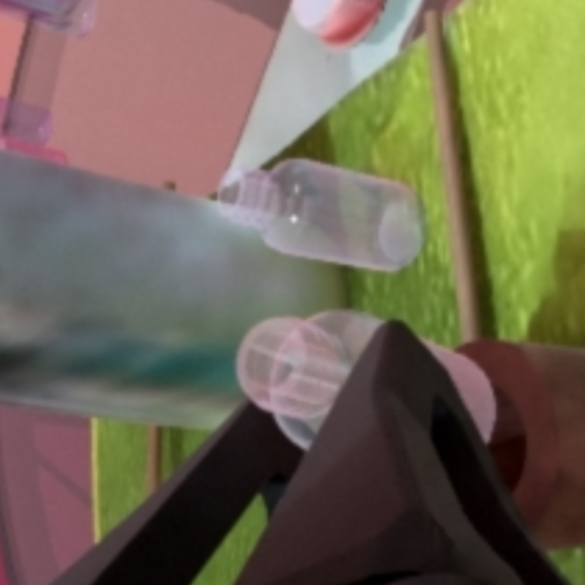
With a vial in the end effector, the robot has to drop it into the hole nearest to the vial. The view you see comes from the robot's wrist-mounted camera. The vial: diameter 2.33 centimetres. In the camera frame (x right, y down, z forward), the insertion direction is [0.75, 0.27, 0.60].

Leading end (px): (441, 416)
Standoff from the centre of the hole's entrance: 6.7 mm

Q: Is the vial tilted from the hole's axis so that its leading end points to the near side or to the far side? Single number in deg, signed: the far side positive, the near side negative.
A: 20
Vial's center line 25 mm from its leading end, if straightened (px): (328, 409)

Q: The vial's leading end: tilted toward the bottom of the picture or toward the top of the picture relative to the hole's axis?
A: Down

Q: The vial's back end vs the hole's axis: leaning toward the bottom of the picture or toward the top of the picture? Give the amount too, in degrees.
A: 6° up
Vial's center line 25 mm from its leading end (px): (369, 393)
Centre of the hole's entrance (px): (476, 447)
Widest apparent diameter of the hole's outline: 131 px
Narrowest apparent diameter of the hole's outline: 94 px

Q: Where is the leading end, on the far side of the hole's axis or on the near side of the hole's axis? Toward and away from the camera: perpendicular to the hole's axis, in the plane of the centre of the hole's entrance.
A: Far side

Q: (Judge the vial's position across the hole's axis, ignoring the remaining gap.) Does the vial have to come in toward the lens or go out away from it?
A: in
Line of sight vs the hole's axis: 46°
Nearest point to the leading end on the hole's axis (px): (449, 447)
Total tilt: 21°
